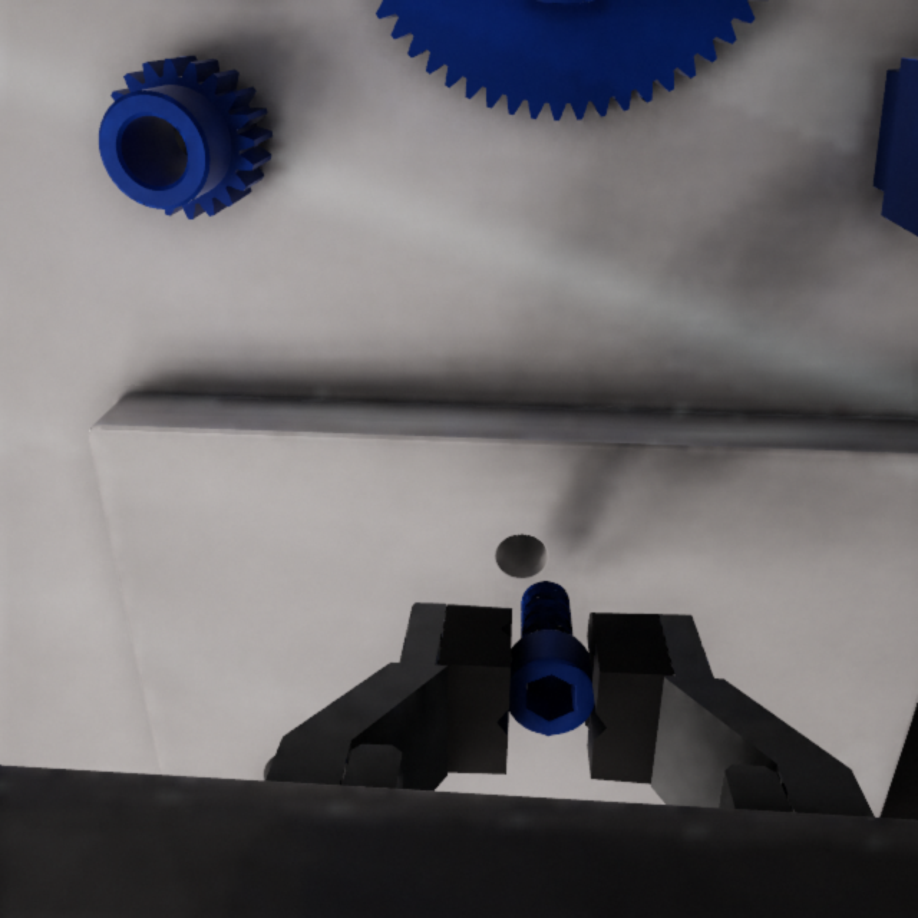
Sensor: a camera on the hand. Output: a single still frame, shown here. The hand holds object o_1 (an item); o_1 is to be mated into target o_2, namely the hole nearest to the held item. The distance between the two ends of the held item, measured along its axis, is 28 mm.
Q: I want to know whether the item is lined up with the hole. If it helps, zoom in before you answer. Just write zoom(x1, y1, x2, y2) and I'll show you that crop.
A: zoom(390, 430, 720, 760)
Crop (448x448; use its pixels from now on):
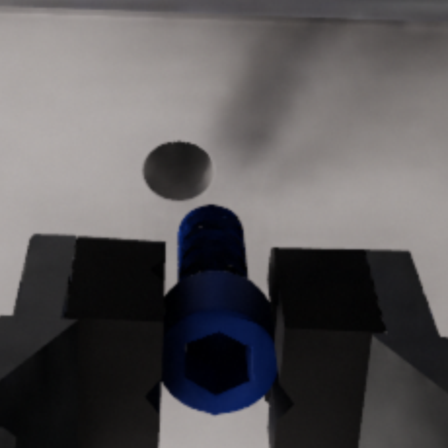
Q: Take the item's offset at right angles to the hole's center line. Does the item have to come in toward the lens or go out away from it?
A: in
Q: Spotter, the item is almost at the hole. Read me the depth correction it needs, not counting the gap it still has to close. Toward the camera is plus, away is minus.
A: +3.4 mm
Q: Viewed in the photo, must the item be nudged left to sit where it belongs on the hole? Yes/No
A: Yes
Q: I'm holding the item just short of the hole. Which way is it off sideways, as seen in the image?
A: Right.
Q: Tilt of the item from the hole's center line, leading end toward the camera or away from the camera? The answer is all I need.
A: away
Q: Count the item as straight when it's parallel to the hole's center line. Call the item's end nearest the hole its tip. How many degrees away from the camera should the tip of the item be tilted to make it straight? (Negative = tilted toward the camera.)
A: -9°
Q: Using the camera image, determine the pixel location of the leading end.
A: (210, 231)
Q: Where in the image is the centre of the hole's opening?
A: (178, 171)
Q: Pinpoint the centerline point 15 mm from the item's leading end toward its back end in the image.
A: (213, 295)
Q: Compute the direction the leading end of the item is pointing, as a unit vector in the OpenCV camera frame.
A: [0.07, -0.32, 0.95]
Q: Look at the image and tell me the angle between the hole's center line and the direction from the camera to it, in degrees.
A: 34
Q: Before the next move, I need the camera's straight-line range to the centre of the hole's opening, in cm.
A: 15.4 cm
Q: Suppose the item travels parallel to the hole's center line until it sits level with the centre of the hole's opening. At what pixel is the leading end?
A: (209, 193)
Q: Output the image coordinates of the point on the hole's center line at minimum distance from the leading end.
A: (178, 209)
